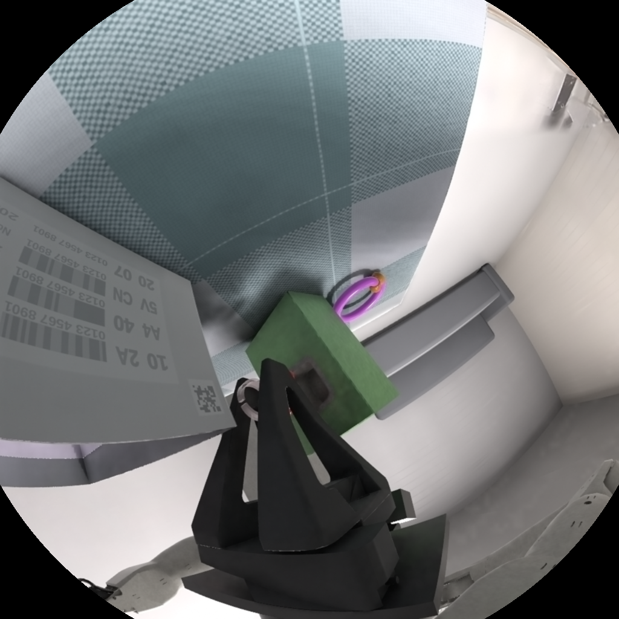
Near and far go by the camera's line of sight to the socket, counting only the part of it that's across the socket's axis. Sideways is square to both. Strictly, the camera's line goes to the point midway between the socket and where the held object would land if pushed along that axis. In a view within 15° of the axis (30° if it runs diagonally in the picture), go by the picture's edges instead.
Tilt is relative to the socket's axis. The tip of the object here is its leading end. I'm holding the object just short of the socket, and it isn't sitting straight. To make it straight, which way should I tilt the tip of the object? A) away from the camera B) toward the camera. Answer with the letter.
B
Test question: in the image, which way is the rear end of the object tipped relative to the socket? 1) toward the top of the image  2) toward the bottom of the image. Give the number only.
1
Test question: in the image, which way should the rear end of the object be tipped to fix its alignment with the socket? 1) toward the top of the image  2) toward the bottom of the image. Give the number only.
2
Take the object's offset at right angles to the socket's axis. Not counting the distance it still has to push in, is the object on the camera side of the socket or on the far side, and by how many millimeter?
On the far side, 1.7 mm.
